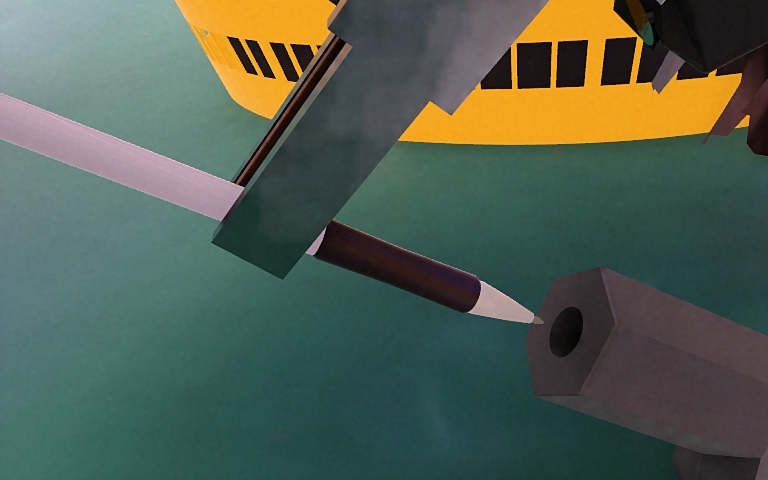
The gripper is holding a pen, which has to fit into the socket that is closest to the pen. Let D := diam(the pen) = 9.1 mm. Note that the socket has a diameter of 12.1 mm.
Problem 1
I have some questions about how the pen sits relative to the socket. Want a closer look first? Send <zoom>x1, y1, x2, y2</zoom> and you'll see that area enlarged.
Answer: <zoom>440, 200, 640, 400</zoom>
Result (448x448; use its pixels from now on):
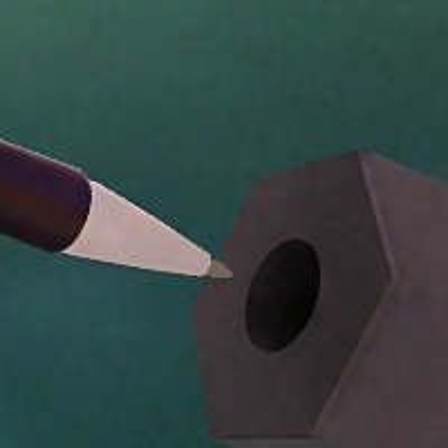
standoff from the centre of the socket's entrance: 1.9 mm
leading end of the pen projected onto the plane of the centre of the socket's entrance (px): (245, 280)

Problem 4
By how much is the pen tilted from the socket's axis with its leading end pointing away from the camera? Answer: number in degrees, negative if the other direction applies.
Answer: 1

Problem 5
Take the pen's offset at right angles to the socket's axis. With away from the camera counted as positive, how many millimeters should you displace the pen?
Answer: -7.2 mm

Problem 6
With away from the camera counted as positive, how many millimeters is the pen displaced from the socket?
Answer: 7.2 mm
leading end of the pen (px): (230, 274)
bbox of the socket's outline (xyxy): [245, 238, 320, 352]
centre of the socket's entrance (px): (281, 295)
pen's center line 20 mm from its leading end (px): (70, 213)
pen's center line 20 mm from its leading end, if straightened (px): (69, 213)
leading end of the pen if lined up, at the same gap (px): (265, 289)
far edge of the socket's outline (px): (250, 283)
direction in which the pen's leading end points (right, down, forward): [0.89, 0.35, 0.29]
